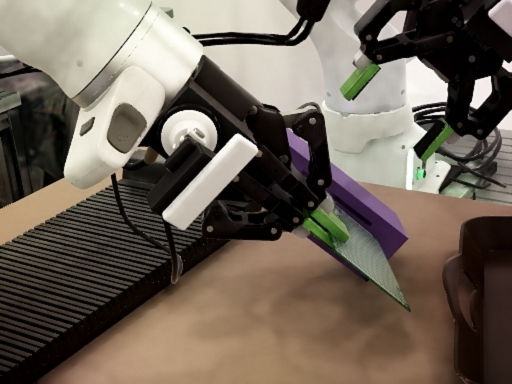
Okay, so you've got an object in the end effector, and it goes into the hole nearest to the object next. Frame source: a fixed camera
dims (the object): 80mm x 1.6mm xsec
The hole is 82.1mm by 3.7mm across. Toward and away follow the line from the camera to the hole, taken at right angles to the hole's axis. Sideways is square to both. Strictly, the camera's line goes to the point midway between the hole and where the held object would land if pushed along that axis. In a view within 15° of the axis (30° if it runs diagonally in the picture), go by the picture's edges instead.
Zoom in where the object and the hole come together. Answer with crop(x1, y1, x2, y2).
crop(230, 130, 400, 300)
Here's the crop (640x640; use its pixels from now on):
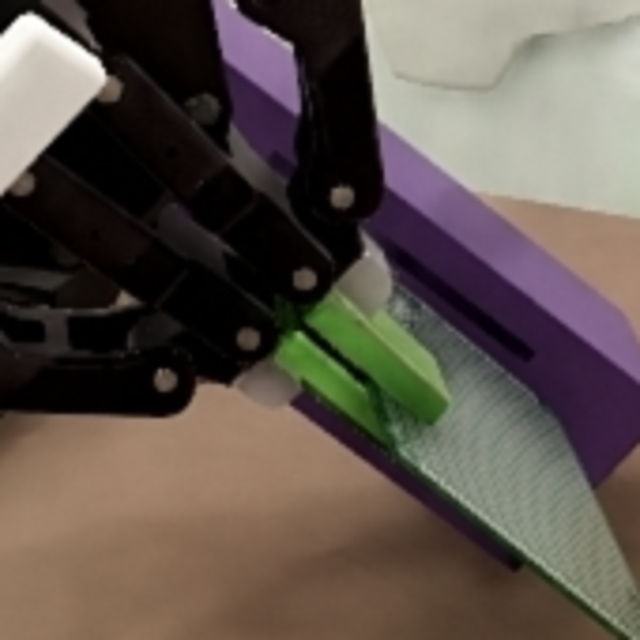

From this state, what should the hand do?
Turn the object 2.3 degrees counterclockwise, as seen from its tail end. Shift the object 1.6 mm left and 3.3 mm closer to the camera. Then slide it straight in.
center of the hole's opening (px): [402, 258]
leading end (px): [430, 311]
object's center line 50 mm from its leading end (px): [471, 410]
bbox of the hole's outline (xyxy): [264, 150, 536, 363]
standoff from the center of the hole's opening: 25.3 mm
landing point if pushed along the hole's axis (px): [413, 268]
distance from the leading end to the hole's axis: 3.6 mm
